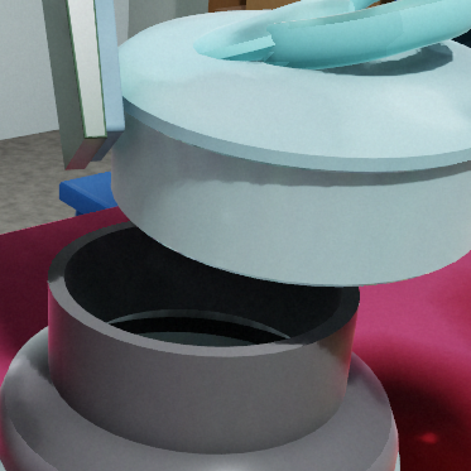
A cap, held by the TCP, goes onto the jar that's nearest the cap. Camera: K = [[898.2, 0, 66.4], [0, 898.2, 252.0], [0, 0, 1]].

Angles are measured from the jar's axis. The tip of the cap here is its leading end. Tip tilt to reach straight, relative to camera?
5° toward the camera.
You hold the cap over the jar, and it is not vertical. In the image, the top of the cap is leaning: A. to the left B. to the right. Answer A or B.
B
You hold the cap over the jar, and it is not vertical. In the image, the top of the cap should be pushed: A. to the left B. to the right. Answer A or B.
A
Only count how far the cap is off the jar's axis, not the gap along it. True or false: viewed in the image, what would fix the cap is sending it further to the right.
False
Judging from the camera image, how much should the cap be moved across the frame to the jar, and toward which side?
14.5 mm toward the left
